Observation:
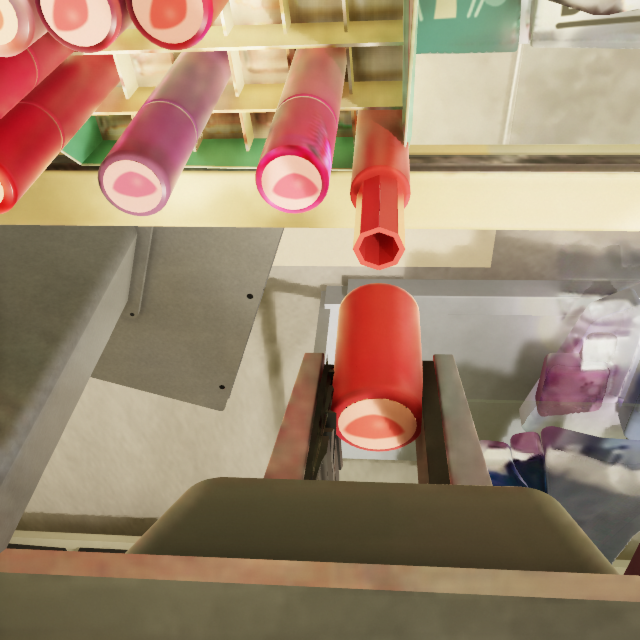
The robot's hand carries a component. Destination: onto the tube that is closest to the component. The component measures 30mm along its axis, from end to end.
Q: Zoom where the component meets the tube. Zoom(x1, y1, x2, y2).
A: zoom(230, 170, 600, 540)
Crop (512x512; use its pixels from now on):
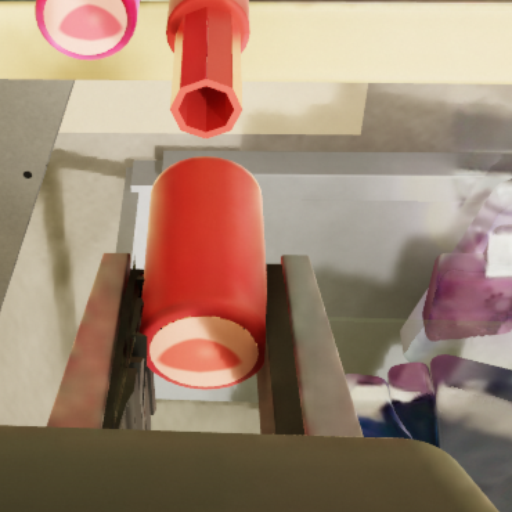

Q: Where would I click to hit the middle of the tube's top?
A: (205, 109)

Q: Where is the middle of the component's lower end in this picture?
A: (205, 198)

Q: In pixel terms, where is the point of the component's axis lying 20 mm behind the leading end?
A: (204, 294)

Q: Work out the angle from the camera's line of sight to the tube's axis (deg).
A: 34.4°

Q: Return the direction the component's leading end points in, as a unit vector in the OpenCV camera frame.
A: [0.08, -0.66, 0.75]

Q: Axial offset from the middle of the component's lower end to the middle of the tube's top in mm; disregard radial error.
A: 28.9 mm

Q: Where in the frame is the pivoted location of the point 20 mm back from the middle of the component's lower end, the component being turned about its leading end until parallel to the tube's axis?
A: (203, 293)

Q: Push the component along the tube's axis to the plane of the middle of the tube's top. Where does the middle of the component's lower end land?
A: (207, 93)

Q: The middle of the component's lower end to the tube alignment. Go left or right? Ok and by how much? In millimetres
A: left, 0.3 mm

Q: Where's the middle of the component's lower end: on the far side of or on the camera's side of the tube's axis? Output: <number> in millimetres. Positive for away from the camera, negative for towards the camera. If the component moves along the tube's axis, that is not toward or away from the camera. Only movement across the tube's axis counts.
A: -3.5

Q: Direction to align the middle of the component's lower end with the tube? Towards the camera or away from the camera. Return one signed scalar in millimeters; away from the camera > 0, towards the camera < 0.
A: +3.5
